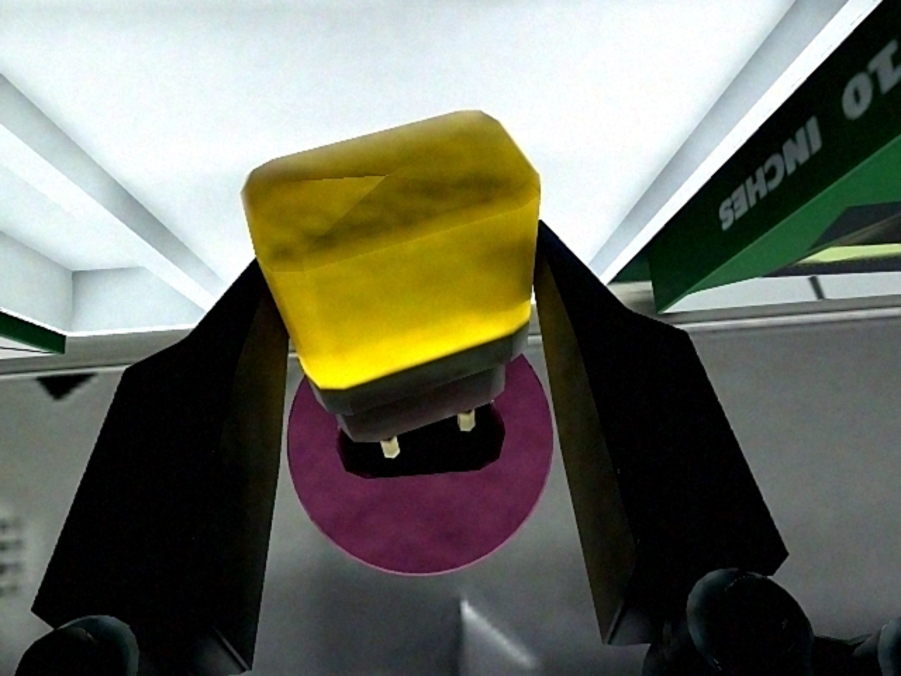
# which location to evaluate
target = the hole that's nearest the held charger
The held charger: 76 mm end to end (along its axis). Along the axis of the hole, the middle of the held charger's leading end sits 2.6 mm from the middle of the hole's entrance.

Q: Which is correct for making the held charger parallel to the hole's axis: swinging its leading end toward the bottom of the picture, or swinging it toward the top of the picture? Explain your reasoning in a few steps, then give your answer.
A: Leading end at [429, 440]
50 mm back along its center line: [407, 300]
If it were straight, that would be at [425, 425]
The difference has a component of 130.1 px toward the top of the picture
At about 6.3 px/mm, that's 130.1 / 6.3 = 20.7 mm
Its back end leans asin(20.7 / 50) = 24° that way, so its leading end points toward the bottom of the picture
Answer: up
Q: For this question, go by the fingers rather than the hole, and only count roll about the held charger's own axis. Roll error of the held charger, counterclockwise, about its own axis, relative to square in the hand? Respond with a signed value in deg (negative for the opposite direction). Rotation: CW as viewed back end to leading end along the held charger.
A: 16
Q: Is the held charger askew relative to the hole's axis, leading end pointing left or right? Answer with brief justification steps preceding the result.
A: Leading end at [429, 440]
50 mm back along its center line: [407, 300]
If it were straight, that would be at [425, 425]
The difference has a component of 20.1 px left
At about 6.39 px/mm, that's 20.1 / 6.39 = 3.1 mm
Its back end leans asin(3.1 / 50) = 4° that way, so its leading end points right
Answer: right
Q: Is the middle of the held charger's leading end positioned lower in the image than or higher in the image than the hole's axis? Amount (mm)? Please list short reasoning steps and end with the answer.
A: Leading end at [429, 440], hole at [420, 435]
Gap along the axis ≈ 2.6 mm
Pushed straight in, it lands at [429, 440]
Its miss has a component of 5.6 px toward the bottom of the picture
Scale that way ≈ 4.36 px/mm
Offset = 5.6 / 4.36 = 1.3 mm
Answer: lower, 1.3 mm
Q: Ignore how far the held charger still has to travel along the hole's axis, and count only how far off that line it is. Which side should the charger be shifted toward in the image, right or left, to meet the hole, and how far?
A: Left, 2.2 mm
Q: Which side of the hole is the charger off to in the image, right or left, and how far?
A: Right, 2.2 mm
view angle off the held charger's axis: 27 deg
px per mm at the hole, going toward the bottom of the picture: 4.4
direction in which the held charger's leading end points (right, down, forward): [0.05, 0.59, 0.81]
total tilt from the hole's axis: 25 deg
